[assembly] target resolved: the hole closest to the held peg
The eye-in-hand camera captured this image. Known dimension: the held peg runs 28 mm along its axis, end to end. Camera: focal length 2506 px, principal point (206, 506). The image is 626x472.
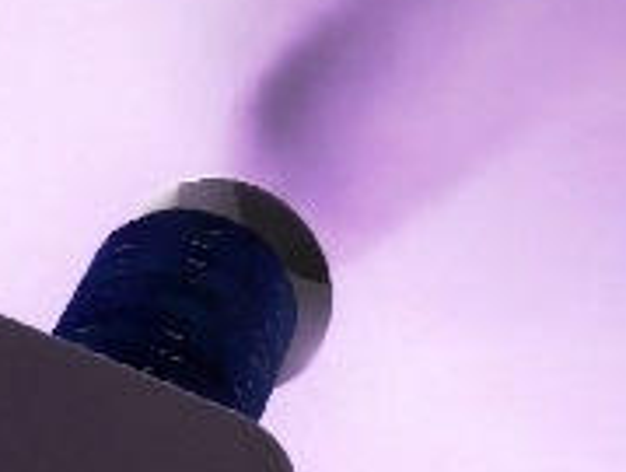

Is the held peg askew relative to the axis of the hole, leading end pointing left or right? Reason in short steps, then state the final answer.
Leading end at (192, 301)
10 mm back along its center line: (127, 436)
If it were straight, that would be at (87, 398)
The difference has a component of 38.6 px right
At about 27.9 px/mm, that's 38.6 / 27.9 = 1.4 mm
Its tail end leans asin(1.4 / 10) = 8° that way, so its leading end points left
Answer: left
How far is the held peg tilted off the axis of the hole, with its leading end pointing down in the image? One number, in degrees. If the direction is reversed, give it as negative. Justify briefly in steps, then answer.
Leading end at (192, 301)
10 mm back along its center line: (127, 436)
If it were straight, that would be at (87, 398)
The difference has a component of 35.0 px down in the image
At about 27.5 px/mm, that's 35.0 / 27.5 = 1.3 mm
Its tail end leans asin(1.3 / 10) = 7° that way, so its leading end points up in the image
Answer: -7
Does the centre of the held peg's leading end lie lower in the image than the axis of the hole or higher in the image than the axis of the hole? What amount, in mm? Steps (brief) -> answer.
Leading end at (192, 301), hole at (223, 288)
Gap along the axis ≈ 7.1 mm
Pushed straight in, it lands at (256, 242)
Its miss has a component of 50.4 px up in the image
Scale that way ≈ 23.96 px/mm
Offset = 50.4 / 23.96 = 2.1 mm
Answer: higher, 2.1 mm
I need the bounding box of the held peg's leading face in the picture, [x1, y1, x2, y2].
[88, 202, 298, 394]
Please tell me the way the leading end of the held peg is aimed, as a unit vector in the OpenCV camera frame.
[0.21, -0.52, 0.82]
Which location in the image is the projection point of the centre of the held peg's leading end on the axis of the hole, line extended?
(158, 349)
